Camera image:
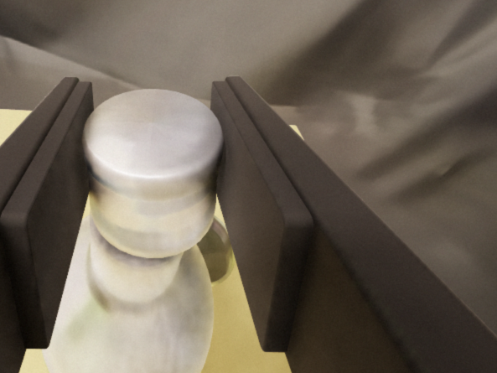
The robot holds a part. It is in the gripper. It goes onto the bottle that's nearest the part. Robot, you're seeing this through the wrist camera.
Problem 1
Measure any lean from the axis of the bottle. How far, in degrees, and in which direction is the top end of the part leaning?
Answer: 7° to the left
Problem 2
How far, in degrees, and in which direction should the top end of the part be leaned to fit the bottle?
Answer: 7° to the right
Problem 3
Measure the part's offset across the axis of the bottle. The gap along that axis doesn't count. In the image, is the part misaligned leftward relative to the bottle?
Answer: No
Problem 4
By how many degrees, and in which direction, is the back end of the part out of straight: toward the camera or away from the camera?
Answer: 9°, away from the camera
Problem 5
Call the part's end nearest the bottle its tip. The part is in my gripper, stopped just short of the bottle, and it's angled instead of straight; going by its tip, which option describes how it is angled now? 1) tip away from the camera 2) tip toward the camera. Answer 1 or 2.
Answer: 2
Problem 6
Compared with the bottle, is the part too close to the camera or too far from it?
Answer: Too close
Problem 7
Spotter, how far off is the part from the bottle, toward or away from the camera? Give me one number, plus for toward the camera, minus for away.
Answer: +2.5 mm
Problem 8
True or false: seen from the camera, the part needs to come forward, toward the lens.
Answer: False
